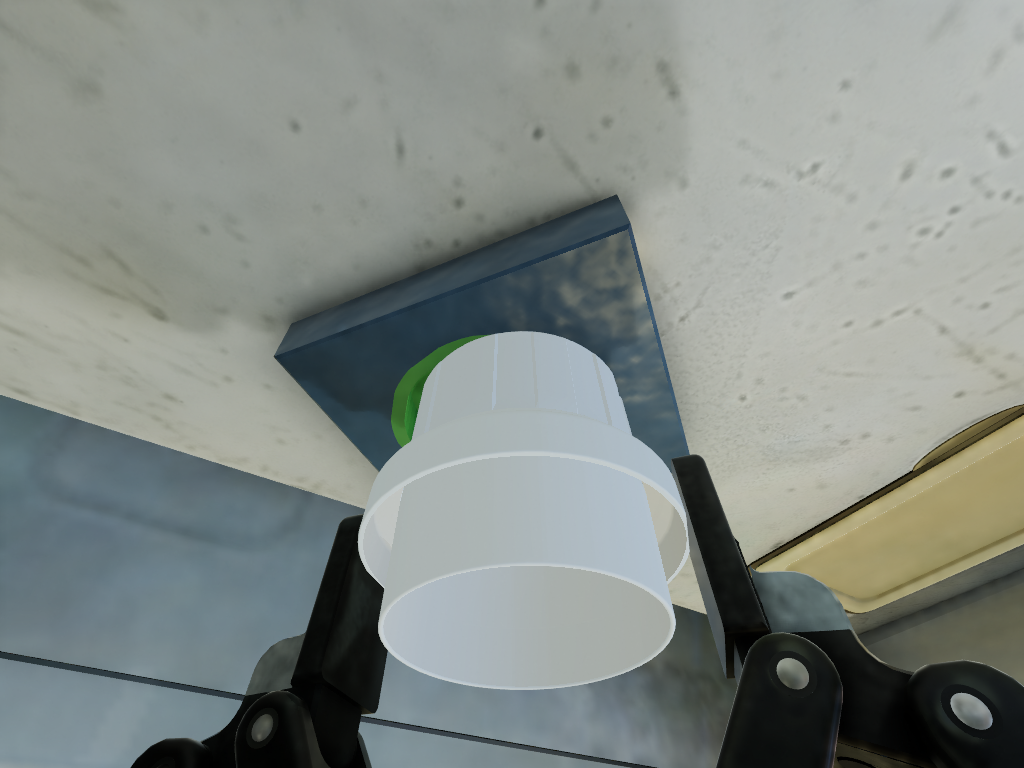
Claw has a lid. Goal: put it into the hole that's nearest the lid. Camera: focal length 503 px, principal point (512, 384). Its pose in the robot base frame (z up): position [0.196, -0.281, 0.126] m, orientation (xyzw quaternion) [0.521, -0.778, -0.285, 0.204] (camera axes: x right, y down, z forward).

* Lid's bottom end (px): (520, 409)
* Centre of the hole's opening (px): (504, 424)
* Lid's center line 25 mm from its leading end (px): (522, 477)
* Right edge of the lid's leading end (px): (619, 407)
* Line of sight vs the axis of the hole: 46°
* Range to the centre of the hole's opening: 15.7 cm
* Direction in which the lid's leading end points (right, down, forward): [-0.01, -0.66, 0.75]
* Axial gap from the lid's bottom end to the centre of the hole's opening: 3.1 mm
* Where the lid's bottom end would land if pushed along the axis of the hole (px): (520, 402)

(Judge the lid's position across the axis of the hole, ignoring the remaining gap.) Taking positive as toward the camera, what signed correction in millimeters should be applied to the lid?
-9.4 mm

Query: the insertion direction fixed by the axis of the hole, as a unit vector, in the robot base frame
[0.00, 0.00, -1.00]

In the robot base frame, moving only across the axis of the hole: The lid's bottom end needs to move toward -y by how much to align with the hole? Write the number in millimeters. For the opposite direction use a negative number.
-7.9

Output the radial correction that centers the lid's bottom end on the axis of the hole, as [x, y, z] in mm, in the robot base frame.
[-7.0, 7.9, 0.0]

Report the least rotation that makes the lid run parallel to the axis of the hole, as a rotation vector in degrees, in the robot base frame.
[1, 0, 0]

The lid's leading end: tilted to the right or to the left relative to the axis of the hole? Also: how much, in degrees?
1° right

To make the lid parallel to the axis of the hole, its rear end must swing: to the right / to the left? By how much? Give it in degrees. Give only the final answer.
1° right

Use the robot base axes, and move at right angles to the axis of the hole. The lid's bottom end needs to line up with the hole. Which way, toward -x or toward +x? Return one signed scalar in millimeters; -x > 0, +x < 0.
7.0

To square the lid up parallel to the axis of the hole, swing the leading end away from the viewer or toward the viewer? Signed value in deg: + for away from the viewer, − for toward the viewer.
0
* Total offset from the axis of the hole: 10.6 mm
